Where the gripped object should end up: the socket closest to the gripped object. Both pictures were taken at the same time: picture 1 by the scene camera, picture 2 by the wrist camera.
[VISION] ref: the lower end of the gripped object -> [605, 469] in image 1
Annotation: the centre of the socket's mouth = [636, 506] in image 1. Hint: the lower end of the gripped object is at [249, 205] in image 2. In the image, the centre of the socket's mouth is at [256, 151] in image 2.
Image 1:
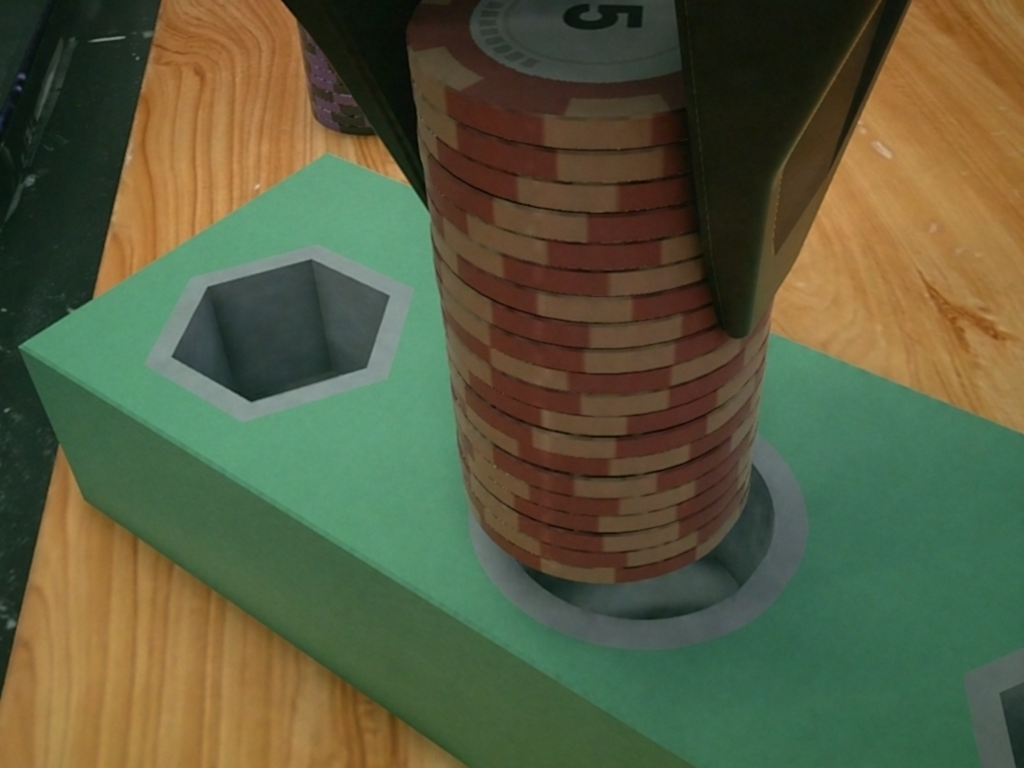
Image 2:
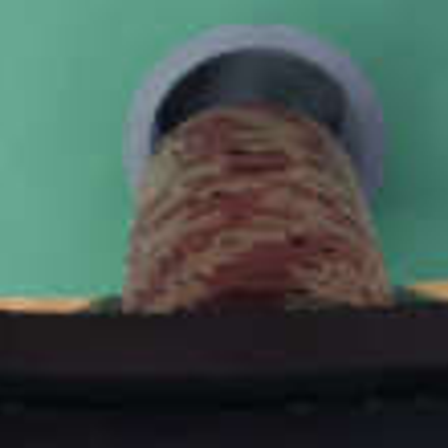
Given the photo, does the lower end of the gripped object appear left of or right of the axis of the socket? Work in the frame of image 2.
Left
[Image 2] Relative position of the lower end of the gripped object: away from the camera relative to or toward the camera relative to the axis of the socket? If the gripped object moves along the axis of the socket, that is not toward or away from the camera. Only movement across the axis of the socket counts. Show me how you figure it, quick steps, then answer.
Image 2: leading end at [249, 205], socket at [256, 151]
Image 1: leading end at [605, 469], socket at [636, 506]
Let g be the gap along the axis, d the offset away from image 2's camera, and s the offset to the right in image 2
s ≈ -2.4 mm
In image 2 it looks 9.5 mm out along the axis: 0.35 g + 0.94 d + 0.02 s = 9.5
In image 1 it looks 4.8 mm out along the axis: 0.66 g - 0.68 d - 0.32 s = 4.8
Solving: g = 12.0 mm, d = 5.7 mm
Answer: Away
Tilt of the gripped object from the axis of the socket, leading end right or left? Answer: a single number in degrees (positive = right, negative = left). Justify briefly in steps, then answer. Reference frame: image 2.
Leading end at [249, 205]
30 mm back along its center line: [254, 285]
If it were straight, that would be at [257, 280]
The difference has a component of 3.0 px left
At about 6.58 px/mm, that's 3.0 / 6.58 = 0.5 mm
Its rear end leans asin(0.5 / 30) = 1° that way, so its leading end points right
Answer: 1
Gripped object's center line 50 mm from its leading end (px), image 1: [604, 157]
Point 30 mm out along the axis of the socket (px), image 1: [645, 353]
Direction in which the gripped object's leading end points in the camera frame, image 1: [0.06, 0.73, 0.68]
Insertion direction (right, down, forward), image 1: [0.03, 0.74, 0.67]
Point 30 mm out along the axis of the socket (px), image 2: [265, 215]
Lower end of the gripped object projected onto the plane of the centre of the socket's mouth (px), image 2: [246, 180]
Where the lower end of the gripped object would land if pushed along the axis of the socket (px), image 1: [603, 525]
